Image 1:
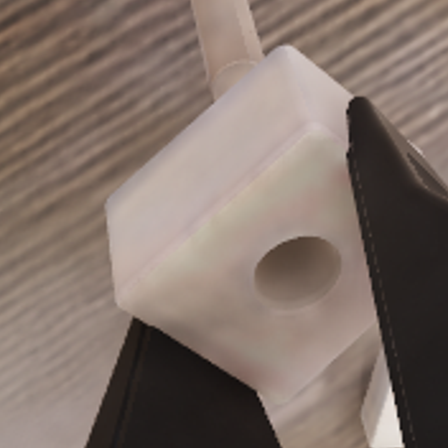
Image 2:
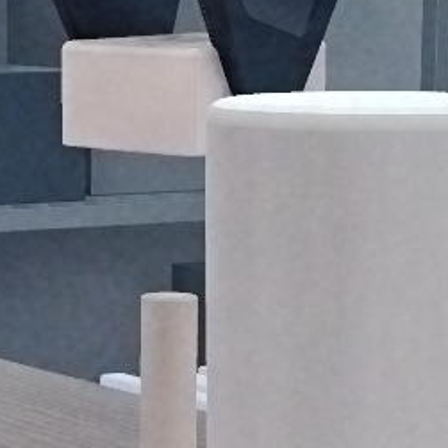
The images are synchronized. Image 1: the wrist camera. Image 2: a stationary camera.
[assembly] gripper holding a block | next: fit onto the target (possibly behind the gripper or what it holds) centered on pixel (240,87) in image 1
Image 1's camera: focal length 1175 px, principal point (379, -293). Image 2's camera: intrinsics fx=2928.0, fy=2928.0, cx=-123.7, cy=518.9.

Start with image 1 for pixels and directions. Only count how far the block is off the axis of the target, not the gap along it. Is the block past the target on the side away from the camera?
No

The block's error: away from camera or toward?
Toward the camera.

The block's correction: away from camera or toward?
Away from the camera.
